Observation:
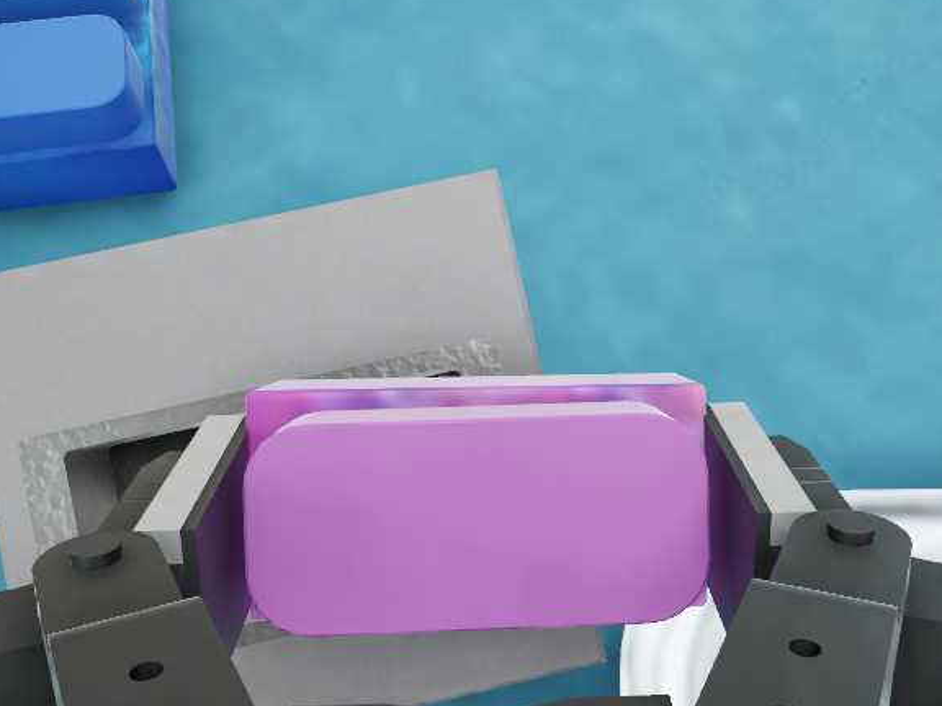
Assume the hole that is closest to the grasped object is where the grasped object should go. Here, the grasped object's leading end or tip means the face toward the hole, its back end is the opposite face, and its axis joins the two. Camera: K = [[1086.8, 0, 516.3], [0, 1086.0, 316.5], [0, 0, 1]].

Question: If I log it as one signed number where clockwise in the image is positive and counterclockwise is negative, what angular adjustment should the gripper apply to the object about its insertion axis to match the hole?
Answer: -11°
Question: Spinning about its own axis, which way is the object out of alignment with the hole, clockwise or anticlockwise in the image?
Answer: It's out clockwise.
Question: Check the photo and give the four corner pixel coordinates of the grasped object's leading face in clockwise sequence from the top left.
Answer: (276, 379), (678, 372), (681, 570), (279, 581)
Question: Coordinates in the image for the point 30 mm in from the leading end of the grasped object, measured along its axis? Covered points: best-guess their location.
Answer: (483, 515)
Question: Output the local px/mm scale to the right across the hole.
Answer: 6.4
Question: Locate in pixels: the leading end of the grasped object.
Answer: (480, 476)
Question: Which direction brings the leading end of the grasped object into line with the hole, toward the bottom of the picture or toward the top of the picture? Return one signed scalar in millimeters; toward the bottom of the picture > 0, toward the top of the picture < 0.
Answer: 5.5
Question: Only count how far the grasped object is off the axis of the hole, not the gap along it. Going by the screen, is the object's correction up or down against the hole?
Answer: The correction is down on the screen.
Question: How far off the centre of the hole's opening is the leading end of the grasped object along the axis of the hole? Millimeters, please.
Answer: Hard to tell when looking along the axis: probably 0 to 10 mm. A look from the side would settle it.
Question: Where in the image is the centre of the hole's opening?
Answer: (283, 508)
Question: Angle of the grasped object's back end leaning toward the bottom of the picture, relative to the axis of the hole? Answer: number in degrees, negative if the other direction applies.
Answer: 5
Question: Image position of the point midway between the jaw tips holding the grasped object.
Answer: (479, 477)
